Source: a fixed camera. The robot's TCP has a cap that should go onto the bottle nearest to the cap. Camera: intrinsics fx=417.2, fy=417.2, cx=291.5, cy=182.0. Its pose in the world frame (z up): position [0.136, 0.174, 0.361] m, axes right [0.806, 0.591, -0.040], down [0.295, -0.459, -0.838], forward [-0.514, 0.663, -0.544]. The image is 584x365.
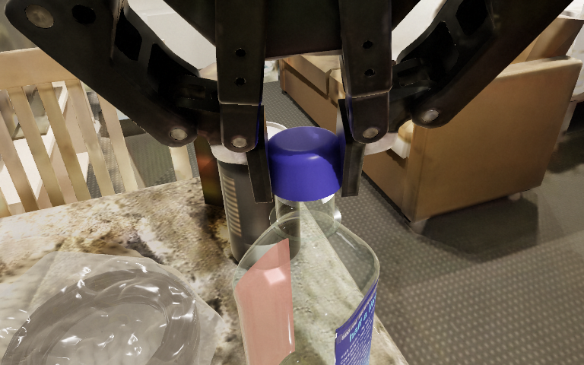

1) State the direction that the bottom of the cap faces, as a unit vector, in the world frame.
[0.05, -0.02, -1.00]
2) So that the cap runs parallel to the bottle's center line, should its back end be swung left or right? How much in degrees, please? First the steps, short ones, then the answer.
Bottom at [305, 181]
20 mm back along its center line: [302, 138]
If it were straight, that would be at [304, 139]
The difference has a component of 1.4 px left
At about 2.54 px/mm, that's 1.4 / 2.54 = 0.6 mm
Its back end leans asin(0.6 / 20) = 2° that way, so its bottom points right
So: 2° right
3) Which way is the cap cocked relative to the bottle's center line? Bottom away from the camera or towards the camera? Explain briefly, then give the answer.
If it were straight, the cap would be seen about 57° from end-on
It's seen about 60° from end-on
Its back end leans 60 - 57 = 3° away from the camera, so its bottom points towards the camera
So: towards
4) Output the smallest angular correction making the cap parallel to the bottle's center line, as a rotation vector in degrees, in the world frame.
[1, 3, 0]
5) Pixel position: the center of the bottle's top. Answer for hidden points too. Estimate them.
[304, 189]
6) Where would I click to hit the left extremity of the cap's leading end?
[268, 183]
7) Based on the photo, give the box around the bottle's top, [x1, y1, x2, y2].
[274, 173, 334, 208]
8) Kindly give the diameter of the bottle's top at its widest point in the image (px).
60
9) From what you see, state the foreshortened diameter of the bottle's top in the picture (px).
34
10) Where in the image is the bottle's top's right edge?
[334, 189]
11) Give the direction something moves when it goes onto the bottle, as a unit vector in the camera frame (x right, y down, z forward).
[0.04, 0.84, 0.54]
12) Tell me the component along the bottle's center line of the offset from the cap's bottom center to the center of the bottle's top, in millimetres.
3.7
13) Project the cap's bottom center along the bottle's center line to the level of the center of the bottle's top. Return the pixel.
[305, 189]
